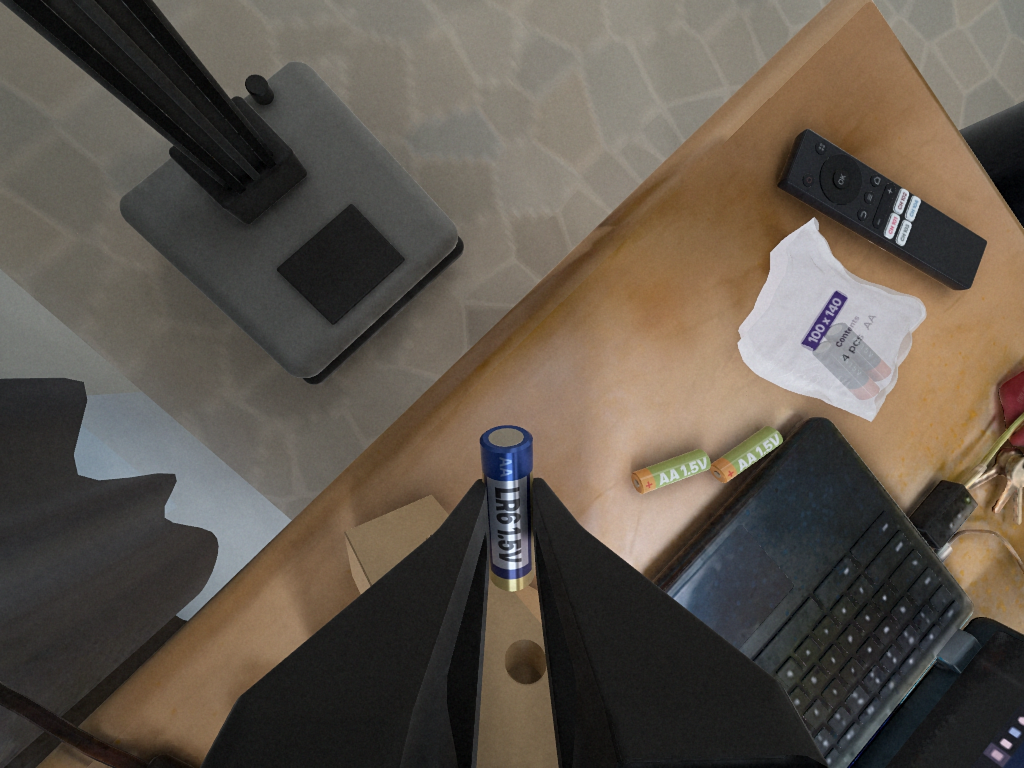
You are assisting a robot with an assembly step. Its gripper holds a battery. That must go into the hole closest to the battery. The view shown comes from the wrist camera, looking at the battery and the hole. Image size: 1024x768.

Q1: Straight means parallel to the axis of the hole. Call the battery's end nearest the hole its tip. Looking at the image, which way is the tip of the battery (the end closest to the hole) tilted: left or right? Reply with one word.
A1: right
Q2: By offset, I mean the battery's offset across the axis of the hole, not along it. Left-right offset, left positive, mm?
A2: 6 mm
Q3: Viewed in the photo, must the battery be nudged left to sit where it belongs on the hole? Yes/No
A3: No
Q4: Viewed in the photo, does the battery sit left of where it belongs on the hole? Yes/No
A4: Yes
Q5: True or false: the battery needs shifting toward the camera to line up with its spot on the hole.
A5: True
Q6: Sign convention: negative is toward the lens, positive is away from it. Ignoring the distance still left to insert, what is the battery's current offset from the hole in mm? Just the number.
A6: 1
